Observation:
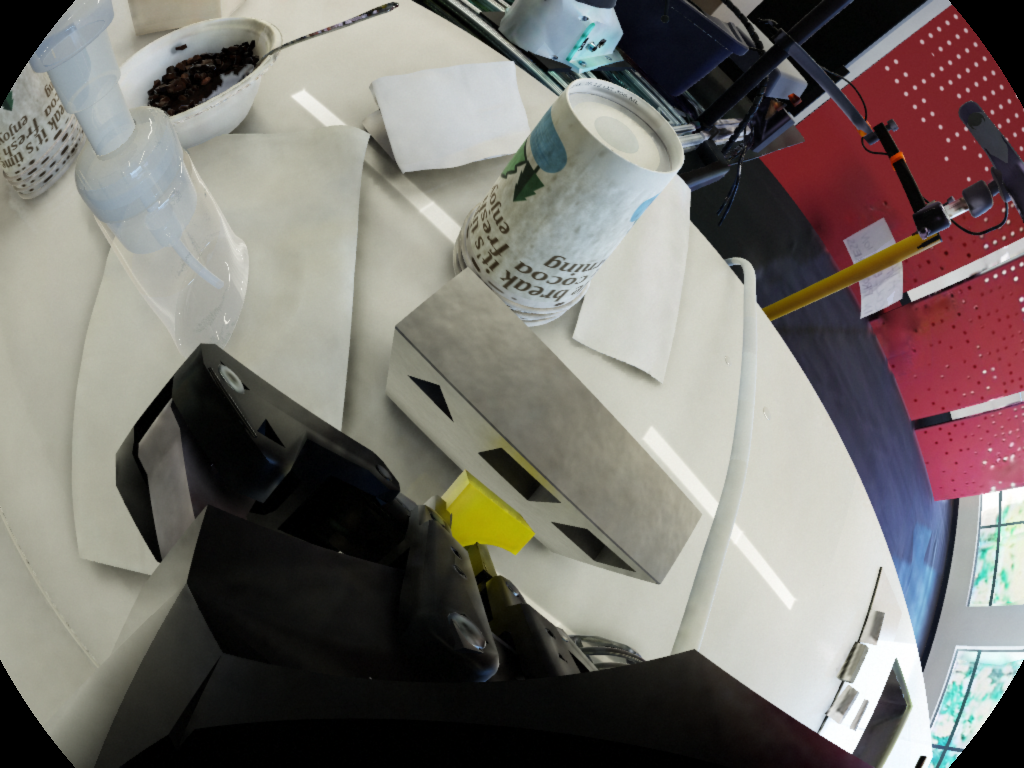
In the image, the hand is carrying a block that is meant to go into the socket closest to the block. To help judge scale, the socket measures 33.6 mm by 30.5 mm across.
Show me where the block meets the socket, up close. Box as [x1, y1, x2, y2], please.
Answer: [420, 390, 600, 570]
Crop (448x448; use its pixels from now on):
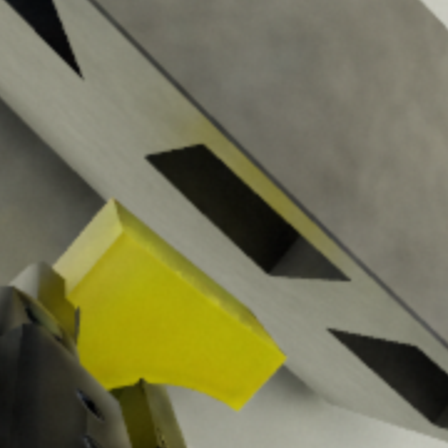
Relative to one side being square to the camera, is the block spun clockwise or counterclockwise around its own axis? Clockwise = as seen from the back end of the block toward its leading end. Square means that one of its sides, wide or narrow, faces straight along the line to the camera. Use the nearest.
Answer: Clockwise
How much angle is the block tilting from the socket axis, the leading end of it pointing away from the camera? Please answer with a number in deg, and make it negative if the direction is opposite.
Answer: -15.6
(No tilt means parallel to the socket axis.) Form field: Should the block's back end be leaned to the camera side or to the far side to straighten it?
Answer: The back end should be leaned 15.6° to the camera side.
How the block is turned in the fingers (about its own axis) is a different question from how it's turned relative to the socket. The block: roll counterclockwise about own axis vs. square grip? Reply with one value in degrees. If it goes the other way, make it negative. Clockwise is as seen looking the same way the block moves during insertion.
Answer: 0.9
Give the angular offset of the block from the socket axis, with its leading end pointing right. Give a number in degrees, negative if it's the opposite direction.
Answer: 0.0
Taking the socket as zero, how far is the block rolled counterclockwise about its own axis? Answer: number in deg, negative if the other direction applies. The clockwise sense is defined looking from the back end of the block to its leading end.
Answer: 1.2
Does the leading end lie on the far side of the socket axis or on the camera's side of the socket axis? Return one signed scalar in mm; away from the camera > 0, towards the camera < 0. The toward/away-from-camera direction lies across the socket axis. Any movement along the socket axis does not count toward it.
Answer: -2
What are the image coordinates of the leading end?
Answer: (194, 269)
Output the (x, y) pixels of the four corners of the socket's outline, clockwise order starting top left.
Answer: (142, 156), (203, 138), (354, 283), (268, 275)
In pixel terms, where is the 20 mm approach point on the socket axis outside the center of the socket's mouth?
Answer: (155, 312)
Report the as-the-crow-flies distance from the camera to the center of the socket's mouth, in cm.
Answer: 15.5 cm
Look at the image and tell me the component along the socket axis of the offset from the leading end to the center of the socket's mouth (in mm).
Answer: 11
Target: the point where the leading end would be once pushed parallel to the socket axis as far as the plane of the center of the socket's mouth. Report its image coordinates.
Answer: (242, 214)
